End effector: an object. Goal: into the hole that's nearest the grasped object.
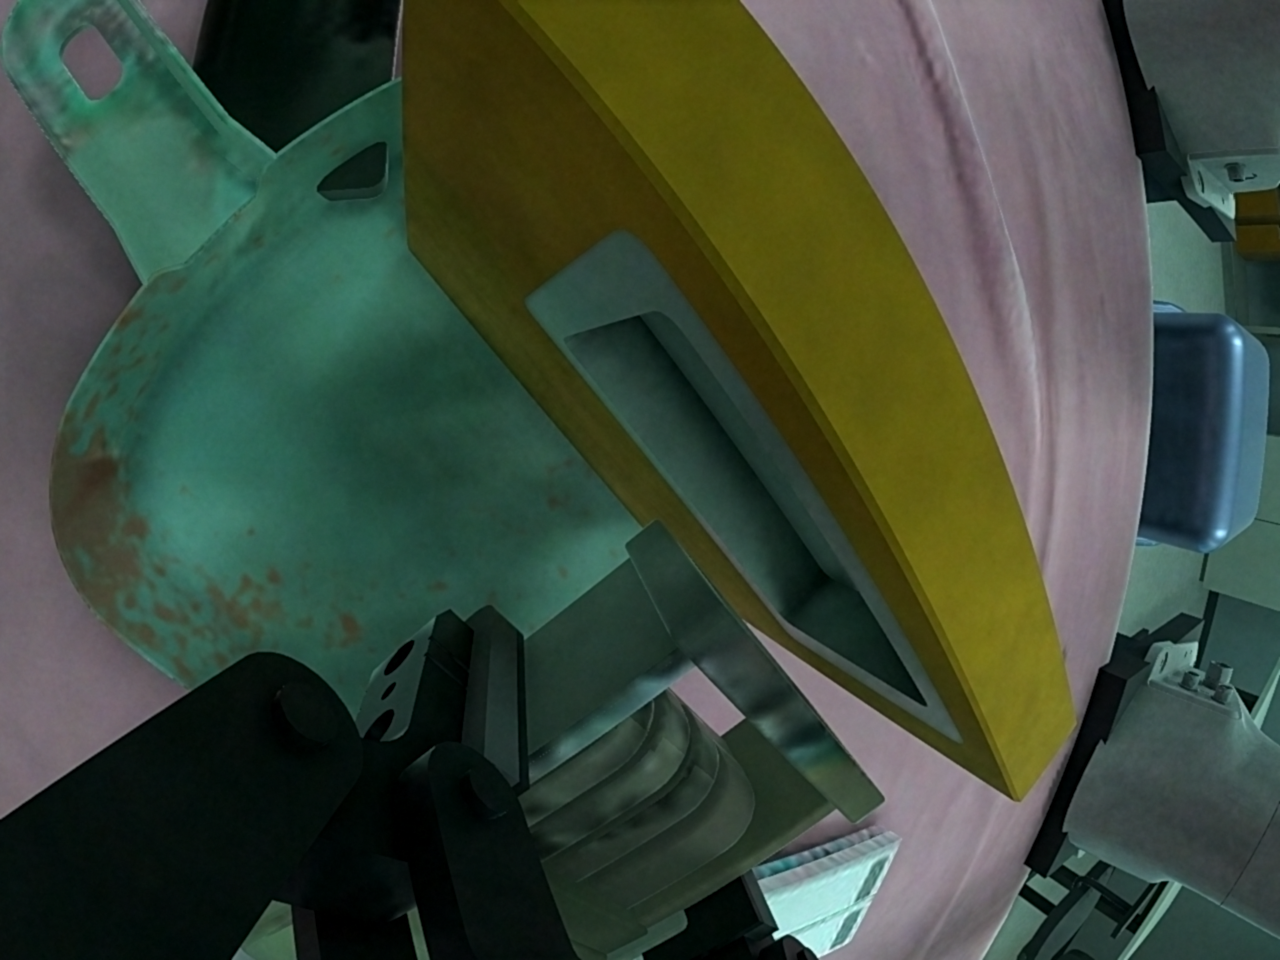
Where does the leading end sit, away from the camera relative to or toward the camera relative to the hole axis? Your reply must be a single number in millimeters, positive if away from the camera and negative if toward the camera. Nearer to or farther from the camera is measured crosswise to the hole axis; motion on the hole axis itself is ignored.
24.8
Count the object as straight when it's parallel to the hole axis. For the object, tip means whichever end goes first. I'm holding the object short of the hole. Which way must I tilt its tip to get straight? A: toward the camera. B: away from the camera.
B
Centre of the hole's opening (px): x=749, y=524
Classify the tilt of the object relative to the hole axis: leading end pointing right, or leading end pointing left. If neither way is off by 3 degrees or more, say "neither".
Right
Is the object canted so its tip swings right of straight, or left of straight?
Right
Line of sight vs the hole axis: 76 degrees
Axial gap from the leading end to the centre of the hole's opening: 7.1 mm
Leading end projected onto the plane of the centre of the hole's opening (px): x=811, y=636
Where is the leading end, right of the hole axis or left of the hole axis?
Right
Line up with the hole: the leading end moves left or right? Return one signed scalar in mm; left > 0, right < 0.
16.8
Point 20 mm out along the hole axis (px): x=629, y=642
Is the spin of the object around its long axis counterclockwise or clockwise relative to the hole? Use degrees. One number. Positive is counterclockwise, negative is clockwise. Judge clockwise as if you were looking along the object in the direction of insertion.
1
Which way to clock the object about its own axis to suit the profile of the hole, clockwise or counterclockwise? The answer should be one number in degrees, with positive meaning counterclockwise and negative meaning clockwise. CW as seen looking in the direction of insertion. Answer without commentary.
-1
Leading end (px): x=780, y=669
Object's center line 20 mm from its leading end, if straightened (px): x=688, y=759
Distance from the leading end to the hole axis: 29.9 mm
